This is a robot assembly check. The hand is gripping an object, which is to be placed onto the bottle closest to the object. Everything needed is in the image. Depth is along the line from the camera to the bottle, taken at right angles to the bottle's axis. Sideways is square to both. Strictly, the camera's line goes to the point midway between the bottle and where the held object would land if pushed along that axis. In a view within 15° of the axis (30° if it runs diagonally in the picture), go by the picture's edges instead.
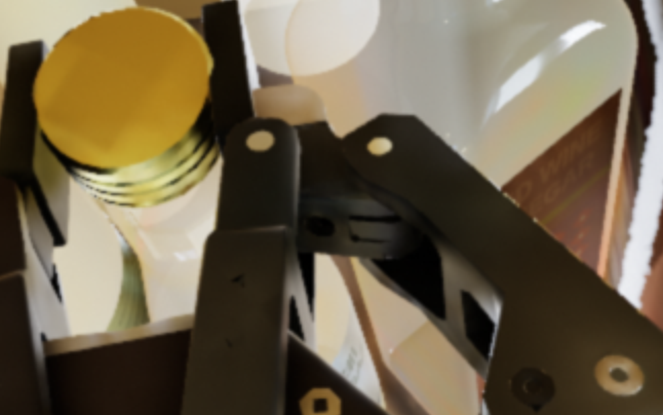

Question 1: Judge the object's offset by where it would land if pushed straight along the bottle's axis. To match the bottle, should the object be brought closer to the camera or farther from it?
Farther
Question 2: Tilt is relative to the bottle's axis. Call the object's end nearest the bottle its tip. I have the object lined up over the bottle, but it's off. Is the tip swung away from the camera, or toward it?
Away from the camera.
